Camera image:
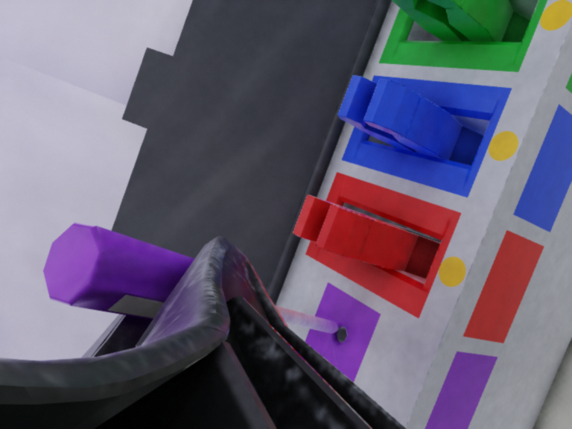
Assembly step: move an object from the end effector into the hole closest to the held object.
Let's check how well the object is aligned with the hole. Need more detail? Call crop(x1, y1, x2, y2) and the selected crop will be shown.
crop(270, 280, 370, 380)
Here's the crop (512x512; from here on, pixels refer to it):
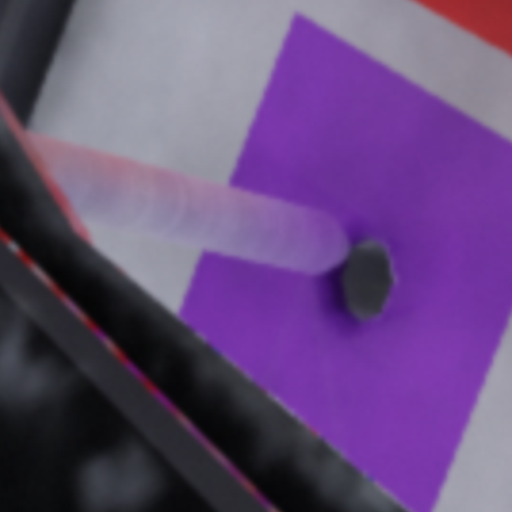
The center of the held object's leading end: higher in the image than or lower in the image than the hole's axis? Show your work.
Leading end at (335,247), hole at (348,277)
Gap along the axis ≈ 3.9 mm
Pushed straight in, it lands at (368,252)
Its miss has a component of 27.6 px up in the image
Scale that way ≈ 12.35 px/mm
Offset = 27.6 / 12.35 = 2.2 mm
=> higher
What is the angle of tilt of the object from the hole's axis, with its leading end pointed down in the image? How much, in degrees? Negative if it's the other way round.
2
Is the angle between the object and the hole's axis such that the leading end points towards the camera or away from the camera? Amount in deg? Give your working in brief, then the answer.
Leading end at (335,247)
30 mm back along its center line: (164,204)
If it were straight, that would be at (57,206)
The difference has a component of 88.6 px towards the camera
At about 8.93 px/mm, that's 88.6 / 8.93 = 9.9 mm
Its tail end leans asin(9.9 / 30) = 19° that way, so its leading end points away from the camera
=> 19° away
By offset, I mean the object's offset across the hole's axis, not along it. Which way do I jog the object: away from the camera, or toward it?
away
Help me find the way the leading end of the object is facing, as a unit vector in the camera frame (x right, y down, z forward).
[0.49, 0.28, 0.82]
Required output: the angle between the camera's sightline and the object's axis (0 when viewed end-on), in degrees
25
